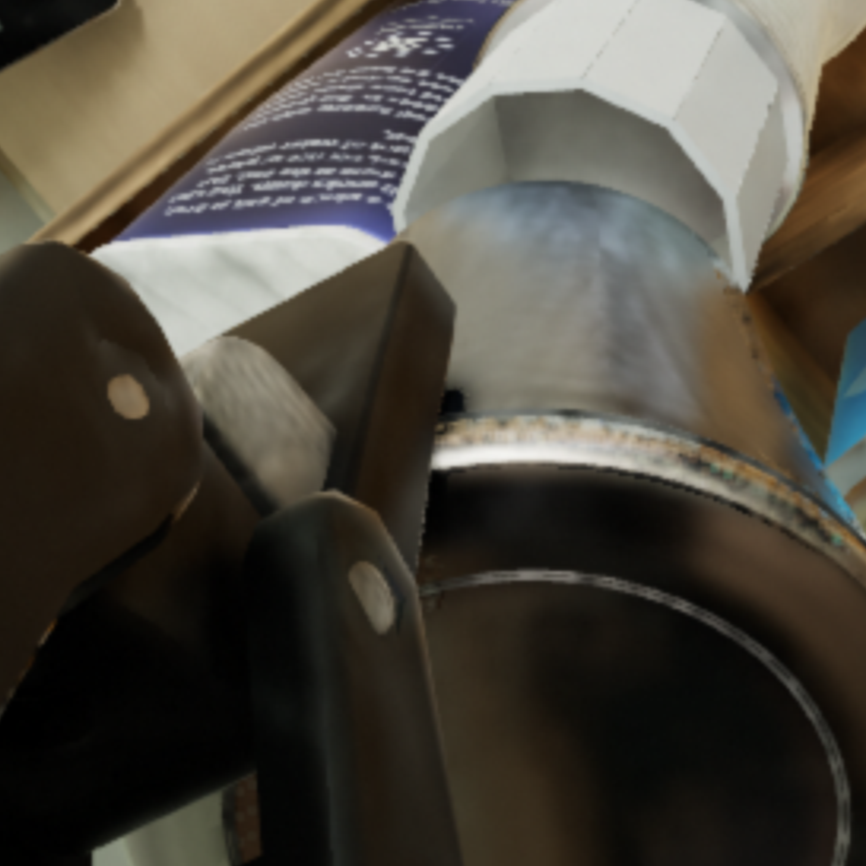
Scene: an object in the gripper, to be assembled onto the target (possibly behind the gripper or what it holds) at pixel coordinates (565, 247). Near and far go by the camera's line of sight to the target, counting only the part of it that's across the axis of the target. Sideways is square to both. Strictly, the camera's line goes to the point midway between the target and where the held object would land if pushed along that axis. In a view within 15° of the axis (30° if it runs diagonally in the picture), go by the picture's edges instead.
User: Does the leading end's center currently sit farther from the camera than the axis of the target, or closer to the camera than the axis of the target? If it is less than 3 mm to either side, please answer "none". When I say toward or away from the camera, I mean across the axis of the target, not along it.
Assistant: Farther
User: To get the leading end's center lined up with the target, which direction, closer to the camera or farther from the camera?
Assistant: Closer
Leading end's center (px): [548, 370]
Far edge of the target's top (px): [493, 380]
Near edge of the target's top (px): [643, 100]
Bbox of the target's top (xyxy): [394, 76, 746, 406]
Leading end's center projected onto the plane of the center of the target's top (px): [563, 342]
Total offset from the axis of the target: 1.2 cm
